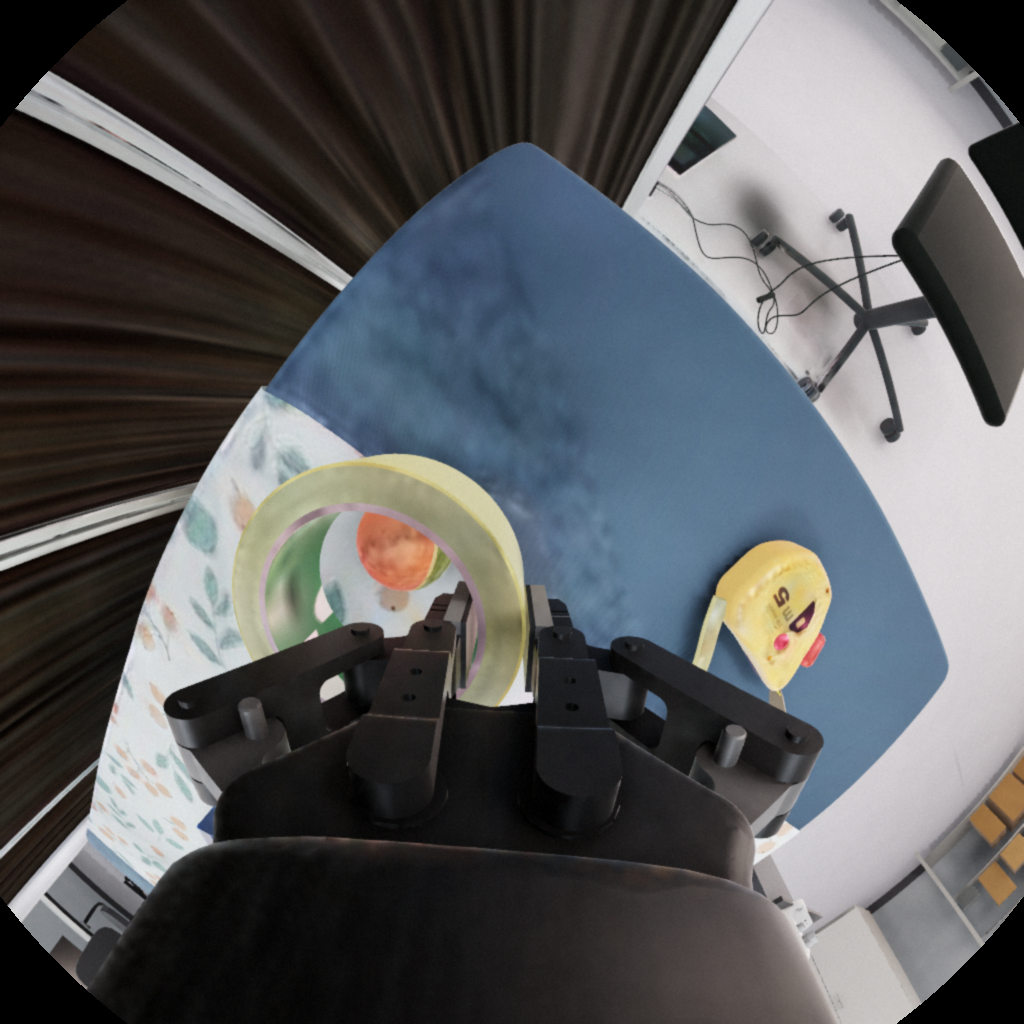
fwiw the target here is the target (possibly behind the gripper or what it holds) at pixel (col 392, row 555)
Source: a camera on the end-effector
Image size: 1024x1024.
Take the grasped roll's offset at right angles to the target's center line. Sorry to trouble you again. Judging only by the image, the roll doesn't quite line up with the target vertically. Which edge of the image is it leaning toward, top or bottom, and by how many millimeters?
Bottom, 6.8 mm
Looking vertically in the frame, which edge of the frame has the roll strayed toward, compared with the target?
The bottom edge
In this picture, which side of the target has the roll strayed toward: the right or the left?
It has strayed toward the right.
